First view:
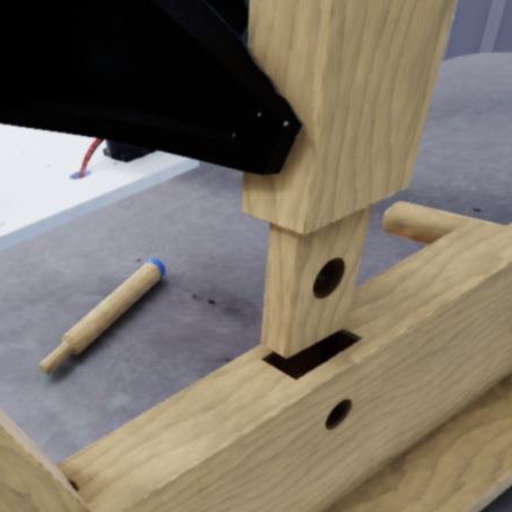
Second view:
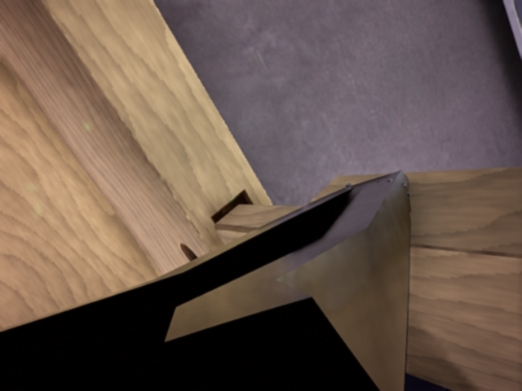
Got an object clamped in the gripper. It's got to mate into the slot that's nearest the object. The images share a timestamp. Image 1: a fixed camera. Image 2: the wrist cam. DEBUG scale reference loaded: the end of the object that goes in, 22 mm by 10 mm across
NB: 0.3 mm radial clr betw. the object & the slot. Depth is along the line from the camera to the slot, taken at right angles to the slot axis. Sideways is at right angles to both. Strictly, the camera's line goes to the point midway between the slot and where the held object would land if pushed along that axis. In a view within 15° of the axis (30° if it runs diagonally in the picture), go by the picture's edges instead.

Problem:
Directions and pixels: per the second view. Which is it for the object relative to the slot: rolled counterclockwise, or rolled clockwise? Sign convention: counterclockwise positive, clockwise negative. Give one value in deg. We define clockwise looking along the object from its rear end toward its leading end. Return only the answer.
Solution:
-1
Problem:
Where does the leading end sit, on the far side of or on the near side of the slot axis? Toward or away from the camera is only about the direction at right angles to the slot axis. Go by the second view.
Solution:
near side
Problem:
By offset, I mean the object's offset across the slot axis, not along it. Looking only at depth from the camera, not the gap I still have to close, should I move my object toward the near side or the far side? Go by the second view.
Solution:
Toward the far side.
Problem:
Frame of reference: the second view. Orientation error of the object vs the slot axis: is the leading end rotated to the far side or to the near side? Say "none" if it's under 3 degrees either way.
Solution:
none
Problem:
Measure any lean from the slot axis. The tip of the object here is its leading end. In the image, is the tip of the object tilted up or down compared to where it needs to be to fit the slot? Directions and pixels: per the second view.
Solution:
down
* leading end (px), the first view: (302, 336)
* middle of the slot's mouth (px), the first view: (311, 348)
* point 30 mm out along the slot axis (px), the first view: (323, 242)
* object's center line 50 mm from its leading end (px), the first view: (333, 129)
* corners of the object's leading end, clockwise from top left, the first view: (257, 344), (318, 313), (348, 328), (285, 362)
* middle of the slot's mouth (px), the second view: (250, 239)
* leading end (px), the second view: (247, 248)
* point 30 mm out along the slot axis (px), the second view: (326, 255)
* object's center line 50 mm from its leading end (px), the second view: (398, 273)
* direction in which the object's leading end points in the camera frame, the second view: [-0.54, 0.00, 0.84]
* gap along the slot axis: 2 mm
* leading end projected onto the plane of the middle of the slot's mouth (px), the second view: (242, 247)
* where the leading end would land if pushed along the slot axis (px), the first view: (302, 343)
